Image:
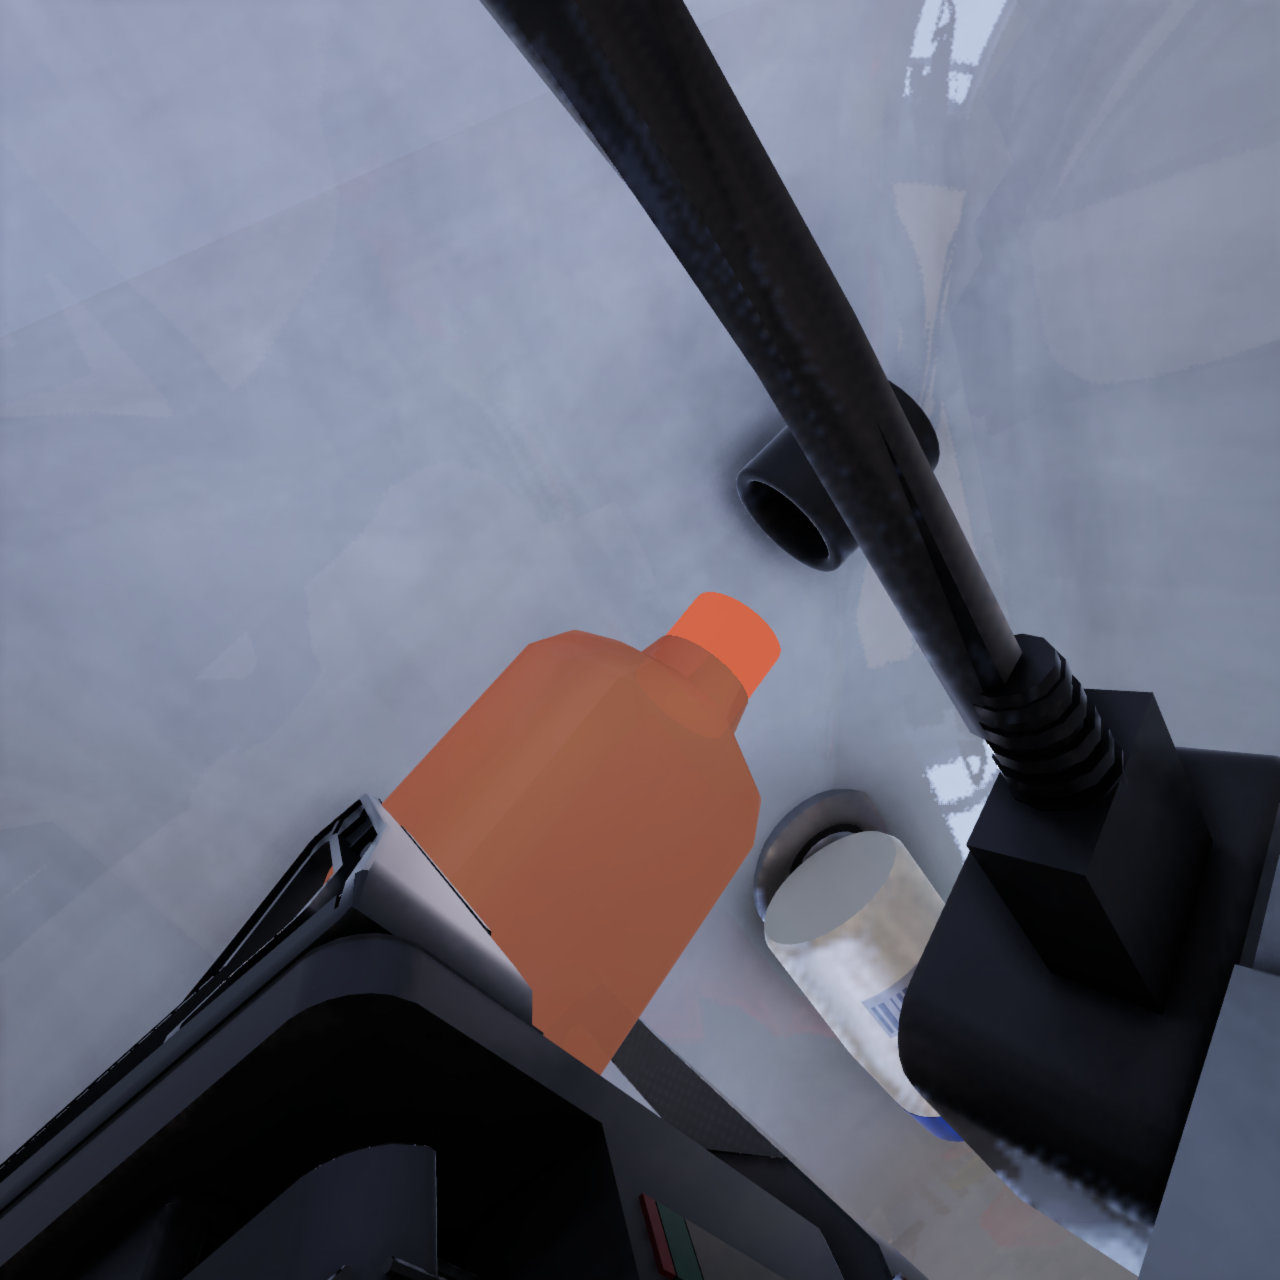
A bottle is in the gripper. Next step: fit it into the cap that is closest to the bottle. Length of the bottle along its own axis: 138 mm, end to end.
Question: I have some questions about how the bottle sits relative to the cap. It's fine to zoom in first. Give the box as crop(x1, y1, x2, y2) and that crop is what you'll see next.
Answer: crop(450, 410, 1120, 1080)
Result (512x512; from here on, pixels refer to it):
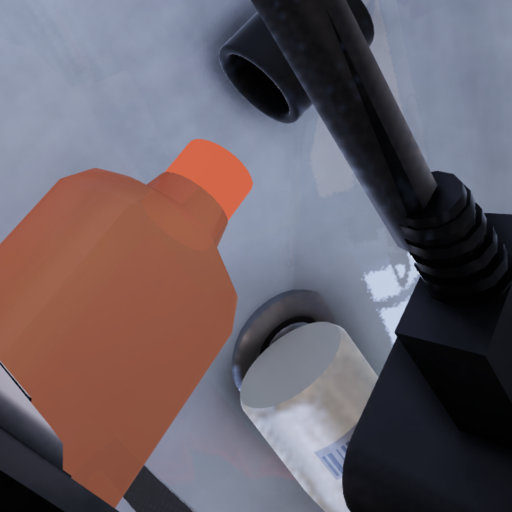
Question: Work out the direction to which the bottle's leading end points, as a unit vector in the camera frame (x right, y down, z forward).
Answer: [0.60, -0.72, 0.35]
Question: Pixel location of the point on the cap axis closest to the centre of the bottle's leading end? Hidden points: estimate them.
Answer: x=199, y=143
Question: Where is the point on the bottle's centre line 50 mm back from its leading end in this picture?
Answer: x=114, y=301
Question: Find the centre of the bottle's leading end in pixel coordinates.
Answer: x=219, y=166
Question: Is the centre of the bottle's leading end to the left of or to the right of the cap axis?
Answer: Right
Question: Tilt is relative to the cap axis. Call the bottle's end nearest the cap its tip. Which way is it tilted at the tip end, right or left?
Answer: left
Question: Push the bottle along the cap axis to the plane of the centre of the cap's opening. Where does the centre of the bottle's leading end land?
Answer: x=273, y=111
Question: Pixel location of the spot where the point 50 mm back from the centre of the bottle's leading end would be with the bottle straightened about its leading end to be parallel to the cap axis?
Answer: x=99, y=287
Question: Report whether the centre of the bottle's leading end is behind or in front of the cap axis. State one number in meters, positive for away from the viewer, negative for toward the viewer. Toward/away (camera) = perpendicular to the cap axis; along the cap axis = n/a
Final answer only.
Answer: 0.0041
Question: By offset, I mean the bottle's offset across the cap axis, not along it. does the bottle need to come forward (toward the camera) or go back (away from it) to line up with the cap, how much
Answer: forward, 4.1 mm
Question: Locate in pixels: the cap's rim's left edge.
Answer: x=225, y=58
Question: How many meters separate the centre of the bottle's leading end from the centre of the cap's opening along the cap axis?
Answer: 0.0236 m
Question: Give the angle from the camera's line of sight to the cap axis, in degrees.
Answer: 71°
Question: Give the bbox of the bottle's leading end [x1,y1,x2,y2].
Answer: [187, 138, 252, 193]
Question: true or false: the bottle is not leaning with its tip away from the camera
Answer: false
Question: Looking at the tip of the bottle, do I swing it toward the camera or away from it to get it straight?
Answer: Toward
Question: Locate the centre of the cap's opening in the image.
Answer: x=255, y=87
